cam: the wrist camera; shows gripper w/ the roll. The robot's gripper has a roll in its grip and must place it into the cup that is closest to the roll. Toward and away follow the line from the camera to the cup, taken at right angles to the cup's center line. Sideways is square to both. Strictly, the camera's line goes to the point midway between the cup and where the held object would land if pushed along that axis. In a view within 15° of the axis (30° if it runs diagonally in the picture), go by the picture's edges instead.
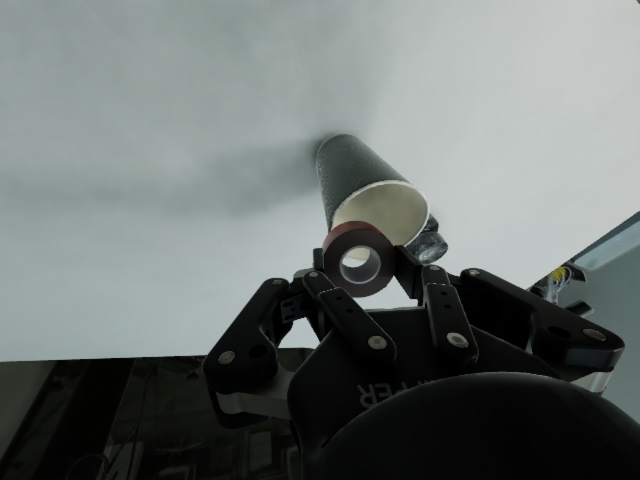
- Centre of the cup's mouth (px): [378, 226]
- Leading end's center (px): [354, 252]
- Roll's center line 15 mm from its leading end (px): [357, 259]
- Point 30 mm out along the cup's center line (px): [393, 251]
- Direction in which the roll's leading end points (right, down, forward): [-0.03, -0.30, 0.95]
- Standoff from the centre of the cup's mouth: 1.80 cm
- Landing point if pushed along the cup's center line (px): [348, 237]
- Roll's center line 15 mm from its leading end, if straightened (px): [359, 266]

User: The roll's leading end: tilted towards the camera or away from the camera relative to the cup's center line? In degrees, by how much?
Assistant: 27 degrees away
